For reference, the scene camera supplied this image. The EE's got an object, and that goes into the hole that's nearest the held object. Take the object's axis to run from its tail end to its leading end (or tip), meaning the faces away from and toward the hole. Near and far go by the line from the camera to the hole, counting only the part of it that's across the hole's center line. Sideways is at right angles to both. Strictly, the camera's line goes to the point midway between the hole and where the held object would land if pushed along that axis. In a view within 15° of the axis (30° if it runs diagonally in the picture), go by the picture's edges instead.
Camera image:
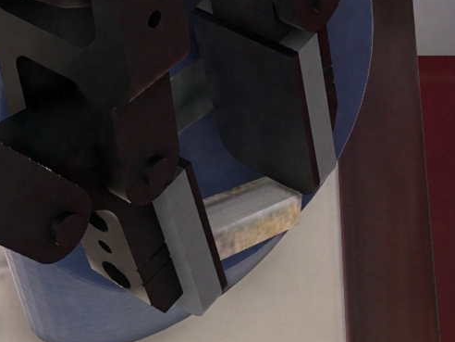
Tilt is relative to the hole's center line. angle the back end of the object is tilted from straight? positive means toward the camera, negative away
-9°

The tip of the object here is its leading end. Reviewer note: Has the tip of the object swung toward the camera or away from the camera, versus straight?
The tip has swung 9° toward the camera.

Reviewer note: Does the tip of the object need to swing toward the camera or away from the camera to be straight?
The tip needs to swing 9° away from the camera.

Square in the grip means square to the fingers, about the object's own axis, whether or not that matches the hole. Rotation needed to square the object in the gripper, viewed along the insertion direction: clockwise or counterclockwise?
Counterclockwise

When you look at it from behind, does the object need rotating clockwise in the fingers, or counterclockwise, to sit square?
counterclockwise

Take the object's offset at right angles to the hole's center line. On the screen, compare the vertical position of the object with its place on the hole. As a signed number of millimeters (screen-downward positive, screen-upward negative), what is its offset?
+17.4 mm

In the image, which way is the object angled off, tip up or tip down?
Tip down

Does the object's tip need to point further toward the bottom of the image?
No

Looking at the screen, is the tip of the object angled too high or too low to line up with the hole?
Too low

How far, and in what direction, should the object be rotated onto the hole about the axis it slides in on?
26 degrees counterclockwise

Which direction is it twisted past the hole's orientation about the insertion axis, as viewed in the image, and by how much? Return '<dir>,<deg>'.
clockwise,26

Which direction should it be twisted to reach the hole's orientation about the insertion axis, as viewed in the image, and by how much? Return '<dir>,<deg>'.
counterclockwise,26
